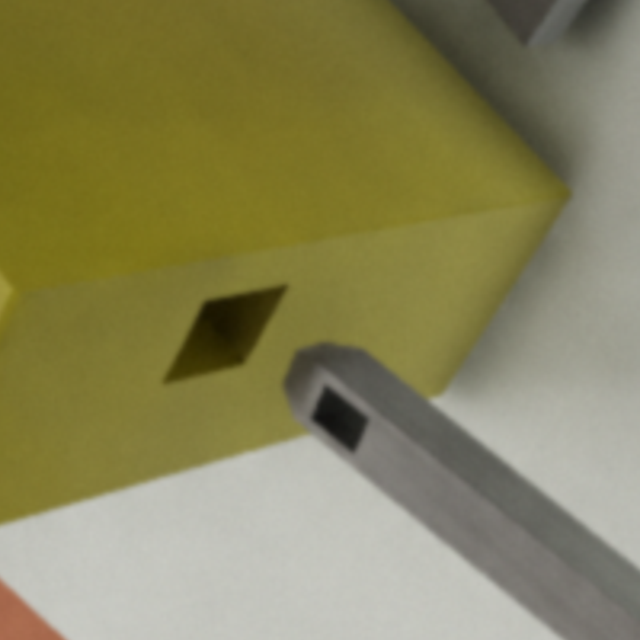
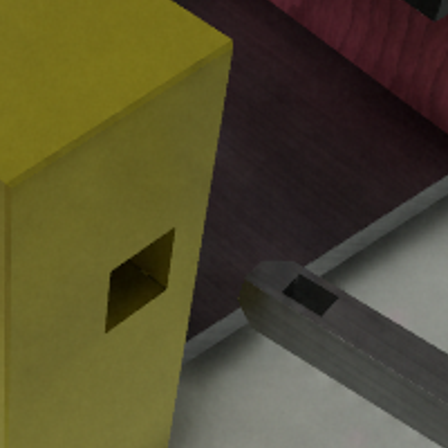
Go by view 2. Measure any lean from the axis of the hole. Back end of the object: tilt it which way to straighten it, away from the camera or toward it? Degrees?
Toward the camera, 8°

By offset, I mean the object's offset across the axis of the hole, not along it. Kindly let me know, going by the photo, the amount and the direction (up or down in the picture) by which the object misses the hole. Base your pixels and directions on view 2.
Up, 9.5 mm

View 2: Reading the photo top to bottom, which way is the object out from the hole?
Toward the top

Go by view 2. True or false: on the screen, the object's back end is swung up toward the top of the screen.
True

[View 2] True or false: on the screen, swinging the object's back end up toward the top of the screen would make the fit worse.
True

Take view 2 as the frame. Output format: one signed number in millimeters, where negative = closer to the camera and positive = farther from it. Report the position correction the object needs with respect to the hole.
-2.4

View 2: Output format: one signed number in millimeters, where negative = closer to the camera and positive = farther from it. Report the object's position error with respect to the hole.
2.4

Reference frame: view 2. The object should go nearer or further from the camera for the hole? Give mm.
Nearer, 2.4 mm.
